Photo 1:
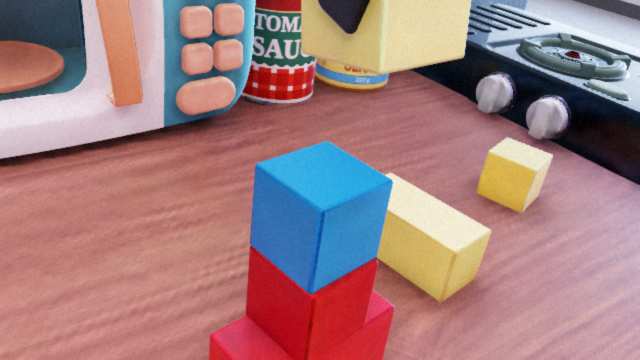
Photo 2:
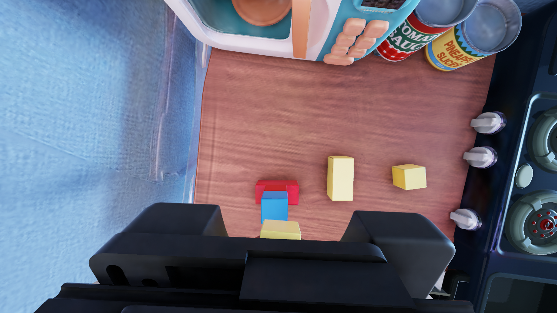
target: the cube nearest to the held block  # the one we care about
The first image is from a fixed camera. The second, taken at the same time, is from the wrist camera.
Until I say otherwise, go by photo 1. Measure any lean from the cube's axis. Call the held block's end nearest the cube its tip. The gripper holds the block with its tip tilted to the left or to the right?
The tip is tilted to the right.
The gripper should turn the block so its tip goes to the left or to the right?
So the tip goes to the left.
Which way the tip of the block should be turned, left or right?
It should be turned to the left.
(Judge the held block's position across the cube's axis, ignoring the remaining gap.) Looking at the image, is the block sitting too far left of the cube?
No
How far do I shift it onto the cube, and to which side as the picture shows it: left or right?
10 mm to the left
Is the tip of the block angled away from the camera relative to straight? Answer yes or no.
no
